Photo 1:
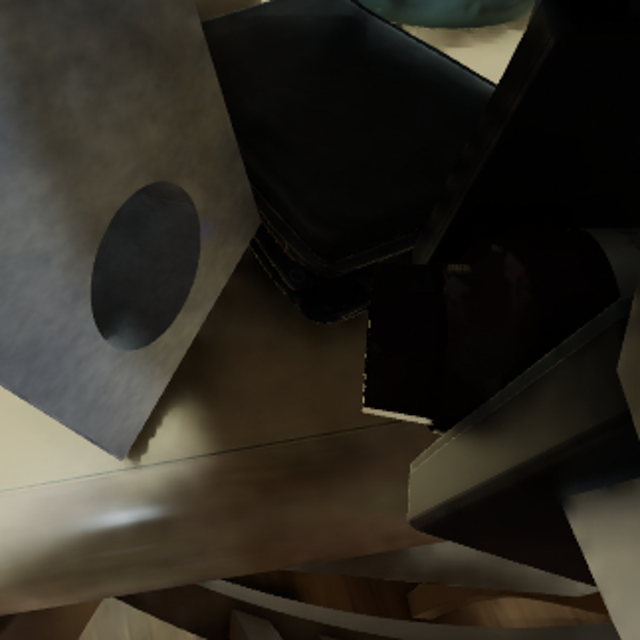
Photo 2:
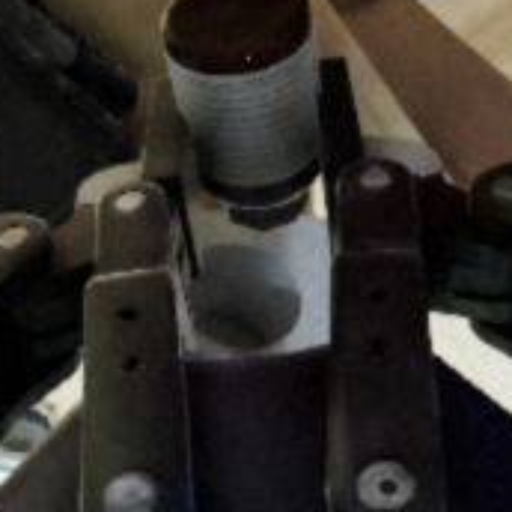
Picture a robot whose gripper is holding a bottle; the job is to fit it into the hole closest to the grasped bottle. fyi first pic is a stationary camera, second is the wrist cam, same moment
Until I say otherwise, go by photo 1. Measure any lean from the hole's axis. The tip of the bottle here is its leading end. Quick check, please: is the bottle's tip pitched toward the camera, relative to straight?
Yes
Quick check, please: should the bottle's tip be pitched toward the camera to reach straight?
No
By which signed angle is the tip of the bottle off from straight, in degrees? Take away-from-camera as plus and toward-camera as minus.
-10°
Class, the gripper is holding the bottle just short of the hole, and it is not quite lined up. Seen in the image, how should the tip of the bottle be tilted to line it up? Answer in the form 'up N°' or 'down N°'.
up 14°
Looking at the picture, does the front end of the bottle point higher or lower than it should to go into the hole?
lower
